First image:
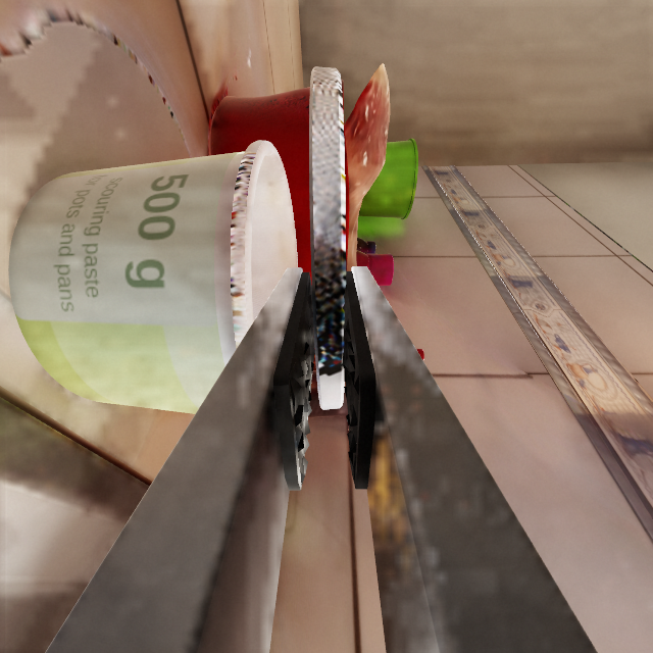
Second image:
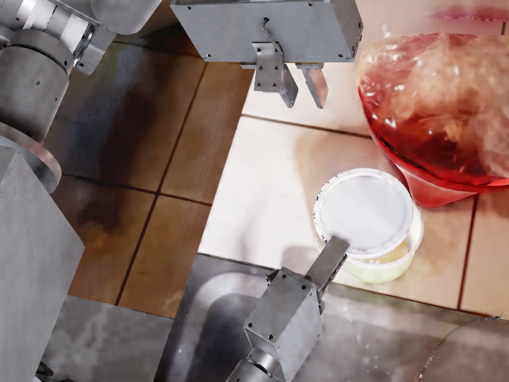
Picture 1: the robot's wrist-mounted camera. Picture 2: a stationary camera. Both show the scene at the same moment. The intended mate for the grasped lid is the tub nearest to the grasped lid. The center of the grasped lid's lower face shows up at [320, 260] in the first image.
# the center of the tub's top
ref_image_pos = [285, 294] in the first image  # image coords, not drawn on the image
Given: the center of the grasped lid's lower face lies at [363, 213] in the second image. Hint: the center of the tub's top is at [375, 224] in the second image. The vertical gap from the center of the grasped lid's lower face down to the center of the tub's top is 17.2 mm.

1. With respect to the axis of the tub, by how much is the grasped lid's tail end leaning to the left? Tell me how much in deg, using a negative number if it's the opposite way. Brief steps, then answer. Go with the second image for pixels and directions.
Leading end at [363, 213]
10 mm back along its center line: [362, 209]
If it were straight, that would be at [362, 209]
The difference has a component of 0.0 px to the left
At about 0.8 px/mm, that's 0.0 / 0.8 = 0.0 mm
Its tail end leans asin(0.0 / 10) = 0° that way
Final answer: 0
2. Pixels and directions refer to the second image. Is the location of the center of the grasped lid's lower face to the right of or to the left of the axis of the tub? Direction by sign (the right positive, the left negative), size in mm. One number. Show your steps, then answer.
Leading end at [363, 213], tub at [375, 224]
Gap along the axis ≈ 17.2 mm
Pushed straight on, it lands at [363, 219]
Its miss has a component of 11.9 px to the left
Scale that way ≈ 0.78 px/mm
Offset = 11.9 / 0.78 = 15.3 mm
Final answer: -15.3
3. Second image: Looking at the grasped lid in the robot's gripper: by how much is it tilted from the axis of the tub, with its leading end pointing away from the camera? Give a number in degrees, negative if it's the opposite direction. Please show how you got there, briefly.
If it were straight, the grasped lid would be seen about 27° from end-on
It's seen about 28° from end-on
Its tail end leans 28 - 27 = 1° further from the camera, so its leading end points nearer to the camera
Final answer: -1
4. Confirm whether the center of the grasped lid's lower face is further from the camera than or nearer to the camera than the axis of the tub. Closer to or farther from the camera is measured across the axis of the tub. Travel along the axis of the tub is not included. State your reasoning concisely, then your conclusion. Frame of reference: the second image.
The second image: leading end at [363, 213], tub at [375, 224]
The first image: leading end at [320, 260], tub at [285, 294]
Let g be the gap along the axis, d the offset away from the second image's camera, and s the offset to the right in the second image
s ≈ -15.1 mm
In the second image it looks 14.0 mm out along the axis: 0.45 g + 0.89 d + 0.01 s = 14.0
In the first image it looks 15.7 mm out along the axis: 0.99 g + 0.1 d + 0.13 s = 15.7
Solving: g = 17.1 mm, d = 7.2 mm
Final answer: Further
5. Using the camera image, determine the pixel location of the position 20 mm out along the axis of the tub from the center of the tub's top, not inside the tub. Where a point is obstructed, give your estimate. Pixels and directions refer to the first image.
[327, 294]
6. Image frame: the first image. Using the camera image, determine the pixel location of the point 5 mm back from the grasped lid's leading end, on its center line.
[332, 260]
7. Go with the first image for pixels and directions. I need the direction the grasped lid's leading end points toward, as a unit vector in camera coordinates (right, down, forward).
[-1.00, 0.02, 0.02]
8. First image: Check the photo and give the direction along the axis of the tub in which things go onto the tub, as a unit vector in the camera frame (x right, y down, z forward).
[-1.00, 0.01, 0.02]
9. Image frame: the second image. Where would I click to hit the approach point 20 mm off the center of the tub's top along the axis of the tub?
[375, 217]
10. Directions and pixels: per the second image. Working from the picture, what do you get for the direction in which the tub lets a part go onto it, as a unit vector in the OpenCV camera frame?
[0.12, 0.48, 0.87]
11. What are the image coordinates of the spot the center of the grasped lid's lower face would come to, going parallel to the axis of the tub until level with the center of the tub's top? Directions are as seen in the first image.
[281, 261]
